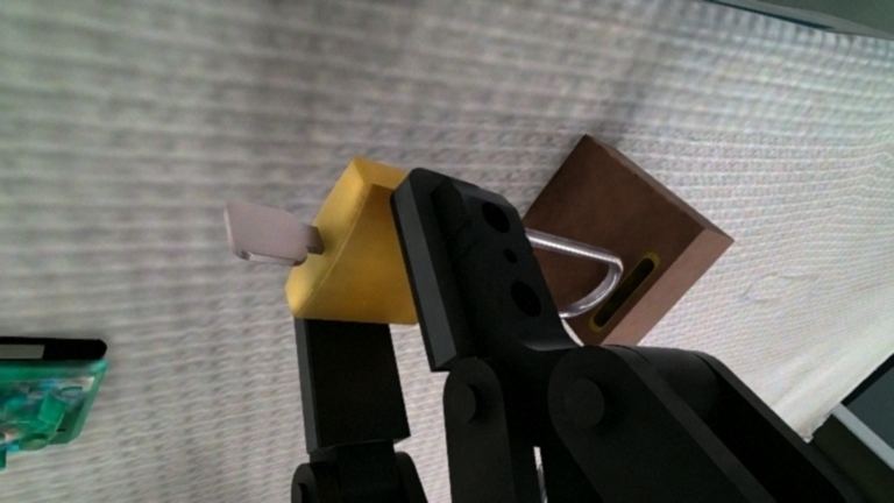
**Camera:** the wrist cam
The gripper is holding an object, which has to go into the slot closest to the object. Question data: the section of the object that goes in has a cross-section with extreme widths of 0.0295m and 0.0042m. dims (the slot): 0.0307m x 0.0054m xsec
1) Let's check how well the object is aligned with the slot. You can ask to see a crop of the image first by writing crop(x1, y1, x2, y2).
crop(370, 60, 740, 430)
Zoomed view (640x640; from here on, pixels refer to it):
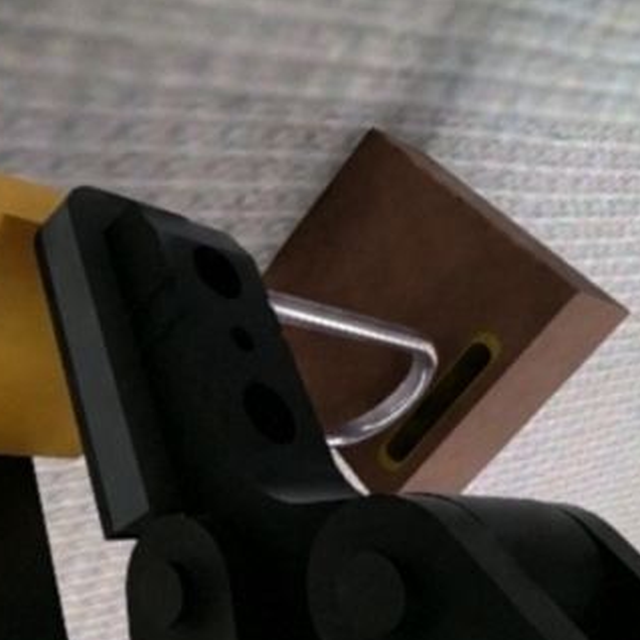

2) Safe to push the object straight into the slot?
Not yet. Twist the object 3 deg counterclockwise, as seen from its rear end. Then slide it straight in.

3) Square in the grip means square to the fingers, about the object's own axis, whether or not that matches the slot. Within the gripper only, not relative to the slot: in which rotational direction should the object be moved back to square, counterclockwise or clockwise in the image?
Clockwise

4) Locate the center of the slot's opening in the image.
[436, 404]

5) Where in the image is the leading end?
[411, 398]

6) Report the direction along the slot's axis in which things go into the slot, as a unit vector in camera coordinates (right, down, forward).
[0.77, 0.16, 0.62]

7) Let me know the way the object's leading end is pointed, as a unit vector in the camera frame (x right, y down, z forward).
[0.76, 0.15, 0.63]

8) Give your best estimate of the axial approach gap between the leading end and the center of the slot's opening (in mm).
9.1 mm

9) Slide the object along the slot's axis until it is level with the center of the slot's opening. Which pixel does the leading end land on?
[437, 403]
